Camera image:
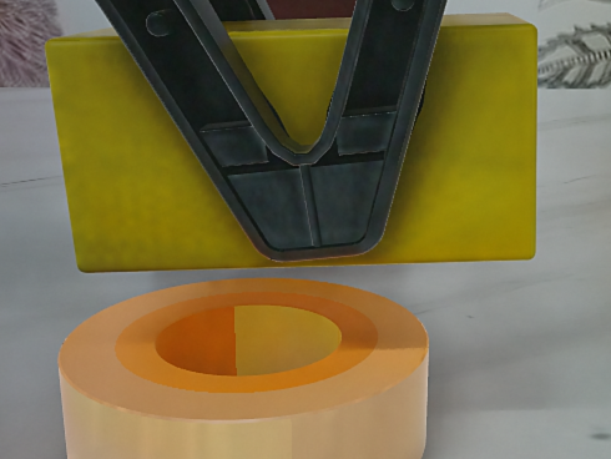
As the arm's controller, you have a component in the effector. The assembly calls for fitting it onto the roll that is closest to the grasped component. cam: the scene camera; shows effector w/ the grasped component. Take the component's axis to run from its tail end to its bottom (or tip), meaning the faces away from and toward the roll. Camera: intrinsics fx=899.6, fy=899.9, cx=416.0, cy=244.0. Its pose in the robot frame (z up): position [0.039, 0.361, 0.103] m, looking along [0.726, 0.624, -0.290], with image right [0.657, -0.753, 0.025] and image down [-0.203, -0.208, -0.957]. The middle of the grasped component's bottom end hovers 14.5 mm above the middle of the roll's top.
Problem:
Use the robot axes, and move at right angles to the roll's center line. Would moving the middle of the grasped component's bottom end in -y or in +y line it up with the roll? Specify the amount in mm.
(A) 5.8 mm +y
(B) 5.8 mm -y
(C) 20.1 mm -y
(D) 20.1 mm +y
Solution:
A
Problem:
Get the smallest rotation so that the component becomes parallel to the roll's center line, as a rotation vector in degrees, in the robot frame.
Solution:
[2, 2, 0]
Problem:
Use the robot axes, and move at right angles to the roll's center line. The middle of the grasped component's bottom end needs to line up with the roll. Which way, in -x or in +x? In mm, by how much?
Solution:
-x, 8.0 mm
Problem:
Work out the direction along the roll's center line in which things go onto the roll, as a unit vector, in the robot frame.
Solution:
[0.00, 0.00, -1.00]
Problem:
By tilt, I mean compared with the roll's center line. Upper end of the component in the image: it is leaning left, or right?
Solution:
left
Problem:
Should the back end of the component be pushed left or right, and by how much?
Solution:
Right, 3°
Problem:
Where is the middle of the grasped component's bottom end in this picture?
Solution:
(318, 235)
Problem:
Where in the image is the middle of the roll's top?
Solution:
(249, 335)
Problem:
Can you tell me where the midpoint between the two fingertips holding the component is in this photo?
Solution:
(329, 207)
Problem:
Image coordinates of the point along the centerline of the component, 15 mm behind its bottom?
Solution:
(311, 129)
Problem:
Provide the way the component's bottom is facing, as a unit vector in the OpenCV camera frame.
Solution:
[0.03, 0.96, 0.29]
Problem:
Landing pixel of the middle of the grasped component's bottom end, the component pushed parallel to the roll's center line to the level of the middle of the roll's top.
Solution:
(318, 331)
